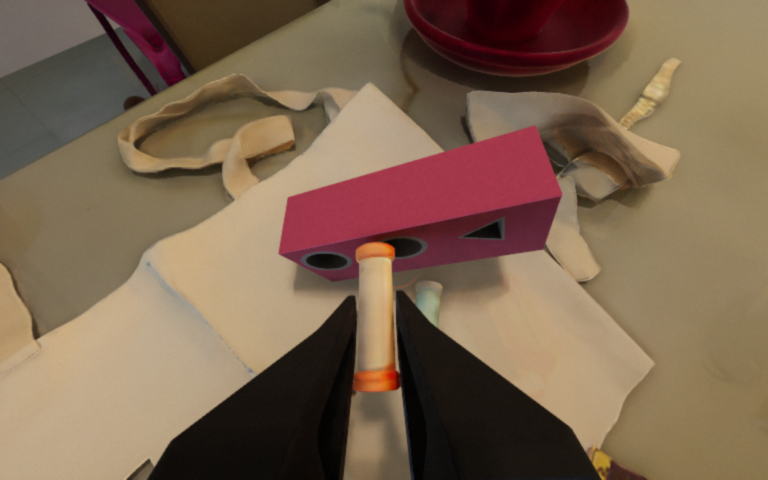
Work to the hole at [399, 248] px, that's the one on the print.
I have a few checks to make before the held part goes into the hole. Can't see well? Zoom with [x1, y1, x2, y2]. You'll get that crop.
[220, 140, 470, 390]
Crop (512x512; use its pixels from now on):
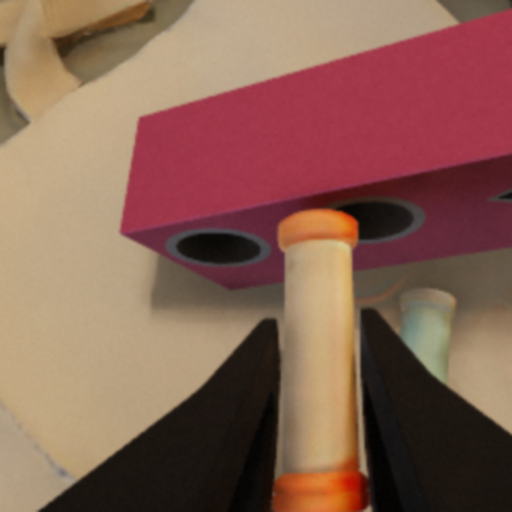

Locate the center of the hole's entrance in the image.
(367, 222)

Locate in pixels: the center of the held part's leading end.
(317, 223)

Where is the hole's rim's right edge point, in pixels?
(413, 220)

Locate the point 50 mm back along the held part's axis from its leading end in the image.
(321, 463)

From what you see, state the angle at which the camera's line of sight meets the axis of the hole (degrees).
66°

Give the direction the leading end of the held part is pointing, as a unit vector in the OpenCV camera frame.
[-0.03, -0.91, 0.42]

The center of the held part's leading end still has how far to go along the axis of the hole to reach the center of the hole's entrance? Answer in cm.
0.7 cm

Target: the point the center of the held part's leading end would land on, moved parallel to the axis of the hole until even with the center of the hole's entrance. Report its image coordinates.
(317, 194)

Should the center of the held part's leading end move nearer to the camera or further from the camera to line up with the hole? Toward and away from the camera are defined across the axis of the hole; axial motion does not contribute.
Further

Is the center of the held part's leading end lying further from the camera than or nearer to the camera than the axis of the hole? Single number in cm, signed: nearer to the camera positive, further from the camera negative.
1.7

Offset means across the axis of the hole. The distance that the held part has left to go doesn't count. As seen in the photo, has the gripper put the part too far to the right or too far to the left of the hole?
It has put it too far to the left.

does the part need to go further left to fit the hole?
no
